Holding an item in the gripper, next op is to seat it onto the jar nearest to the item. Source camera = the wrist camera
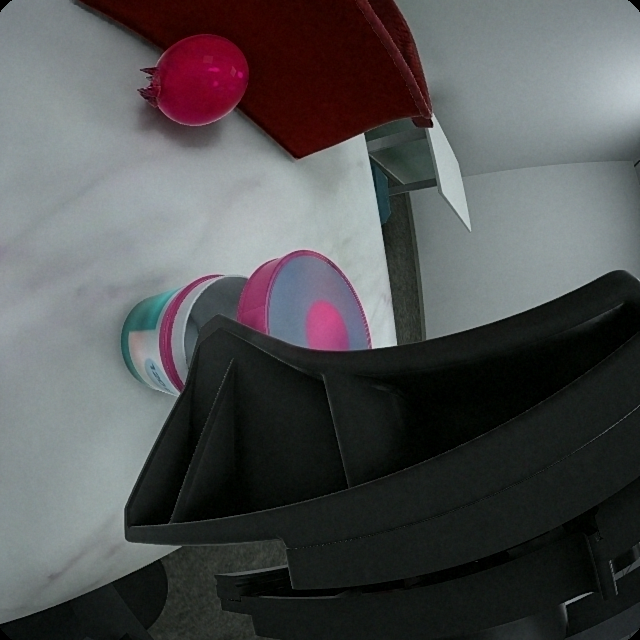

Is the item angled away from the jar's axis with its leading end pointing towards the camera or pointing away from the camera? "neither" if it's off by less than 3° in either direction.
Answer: neither
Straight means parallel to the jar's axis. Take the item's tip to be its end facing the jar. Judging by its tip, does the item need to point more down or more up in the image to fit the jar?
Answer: up
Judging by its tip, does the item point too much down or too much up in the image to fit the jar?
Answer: down
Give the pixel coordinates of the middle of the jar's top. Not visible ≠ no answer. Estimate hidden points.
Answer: (241, 342)
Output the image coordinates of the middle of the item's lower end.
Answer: (305, 341)
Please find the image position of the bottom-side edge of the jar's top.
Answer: (243, 410)
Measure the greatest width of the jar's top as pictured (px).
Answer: 137 px
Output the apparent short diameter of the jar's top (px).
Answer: 104 px
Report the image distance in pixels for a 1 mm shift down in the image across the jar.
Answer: 2.0
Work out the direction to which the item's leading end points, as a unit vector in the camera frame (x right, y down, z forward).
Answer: [-0.80, 0.22, 0.56]
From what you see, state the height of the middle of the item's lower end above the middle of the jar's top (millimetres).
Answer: 39.5 mm
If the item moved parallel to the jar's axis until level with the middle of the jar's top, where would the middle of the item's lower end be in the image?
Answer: (242, 342)
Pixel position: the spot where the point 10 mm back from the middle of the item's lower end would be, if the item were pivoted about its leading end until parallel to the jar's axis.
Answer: (325, 341)
